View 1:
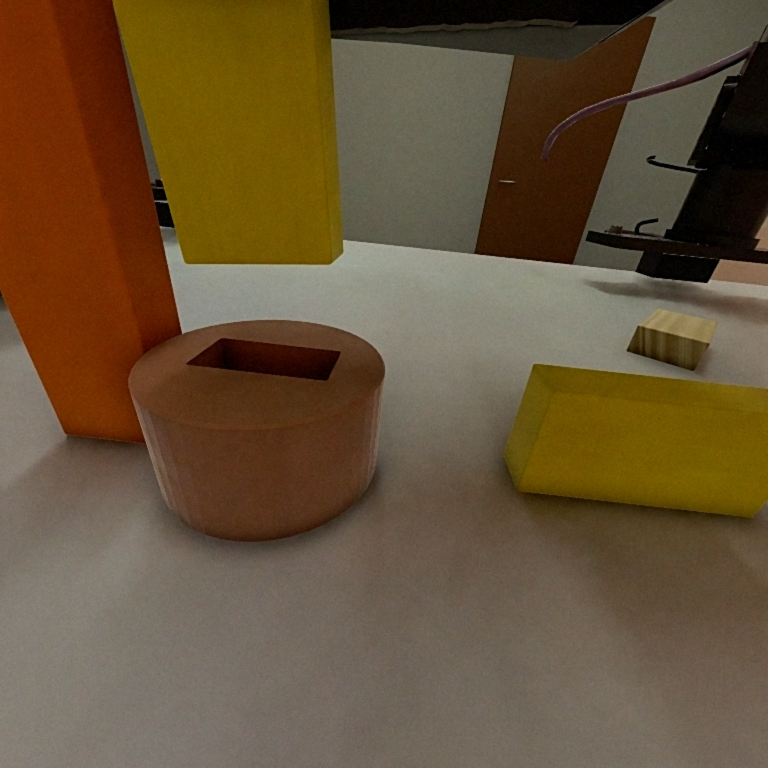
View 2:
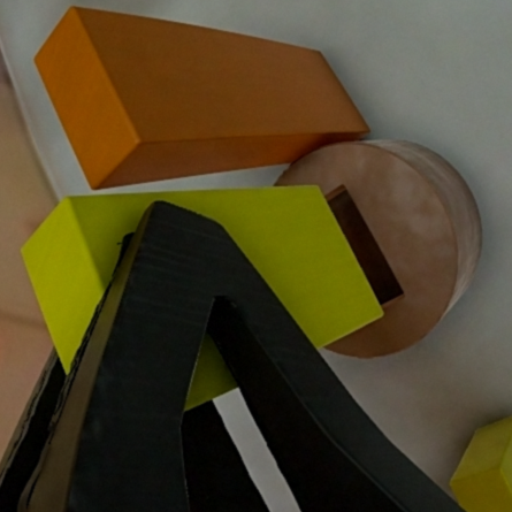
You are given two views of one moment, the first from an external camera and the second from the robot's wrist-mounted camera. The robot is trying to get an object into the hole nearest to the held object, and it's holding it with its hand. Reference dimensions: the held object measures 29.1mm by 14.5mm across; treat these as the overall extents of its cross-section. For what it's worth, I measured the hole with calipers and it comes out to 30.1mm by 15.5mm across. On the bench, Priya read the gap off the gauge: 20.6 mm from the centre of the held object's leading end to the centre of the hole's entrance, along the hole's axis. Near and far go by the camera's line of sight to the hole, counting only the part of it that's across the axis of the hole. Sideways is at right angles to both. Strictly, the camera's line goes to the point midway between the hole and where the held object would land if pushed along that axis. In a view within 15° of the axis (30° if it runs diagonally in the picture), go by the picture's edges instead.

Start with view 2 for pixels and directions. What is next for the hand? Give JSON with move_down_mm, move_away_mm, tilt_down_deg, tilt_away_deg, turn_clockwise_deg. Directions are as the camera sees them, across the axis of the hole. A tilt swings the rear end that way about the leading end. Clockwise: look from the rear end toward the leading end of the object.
{"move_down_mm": 0.4, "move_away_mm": 4.7, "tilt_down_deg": 5, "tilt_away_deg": -1, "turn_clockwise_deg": 1}
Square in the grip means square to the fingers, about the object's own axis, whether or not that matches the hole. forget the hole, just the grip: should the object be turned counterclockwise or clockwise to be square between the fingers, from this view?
counterclockwise
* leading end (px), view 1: [270, 259]
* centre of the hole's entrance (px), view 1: [269, 357]
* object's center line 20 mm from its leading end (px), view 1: [251, 143]
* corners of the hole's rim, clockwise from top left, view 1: [184, 364], [221, 337], [341, 351], [327, 381]
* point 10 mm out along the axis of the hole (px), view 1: [265, 314]
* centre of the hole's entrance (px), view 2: [349, 254]
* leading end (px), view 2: [324, 264]
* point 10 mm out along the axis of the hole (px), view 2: [330, 263]
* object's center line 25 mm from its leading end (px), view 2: [249, 284]
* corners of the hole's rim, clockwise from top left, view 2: [295, 214], [343, 183], [406, 296], [353, 322]
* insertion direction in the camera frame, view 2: [0.60, -0.15, 0.78]
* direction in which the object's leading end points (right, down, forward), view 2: [0.64, -0.07, 0.76]
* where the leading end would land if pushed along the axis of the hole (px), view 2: [364, 245]
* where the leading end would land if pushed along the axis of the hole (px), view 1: [276, 349]
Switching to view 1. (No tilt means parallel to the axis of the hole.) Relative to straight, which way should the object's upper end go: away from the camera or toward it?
Its upper end should go toward the camera.
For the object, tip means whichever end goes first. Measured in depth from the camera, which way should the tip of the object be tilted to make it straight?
Away from the camera
